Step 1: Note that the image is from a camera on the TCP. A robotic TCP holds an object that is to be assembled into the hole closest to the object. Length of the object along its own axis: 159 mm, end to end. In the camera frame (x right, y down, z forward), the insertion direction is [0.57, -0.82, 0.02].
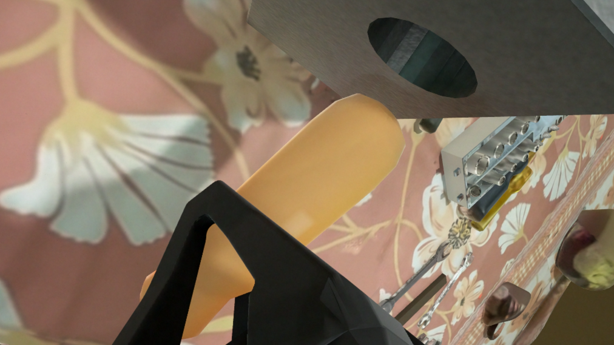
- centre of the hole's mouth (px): (419, 61)
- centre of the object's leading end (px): (386, 114)
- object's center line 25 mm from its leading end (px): (328, 167)
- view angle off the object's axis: 75°
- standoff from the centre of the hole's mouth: 14 mm
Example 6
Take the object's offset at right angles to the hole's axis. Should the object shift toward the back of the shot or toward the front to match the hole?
Toward the front
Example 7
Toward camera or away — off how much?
14 mm away from the camera.
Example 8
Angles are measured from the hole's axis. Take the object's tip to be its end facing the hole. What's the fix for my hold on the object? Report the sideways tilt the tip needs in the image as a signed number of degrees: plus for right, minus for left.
-13°
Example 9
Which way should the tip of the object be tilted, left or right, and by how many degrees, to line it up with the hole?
Left, 13 degrees
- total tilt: 13°
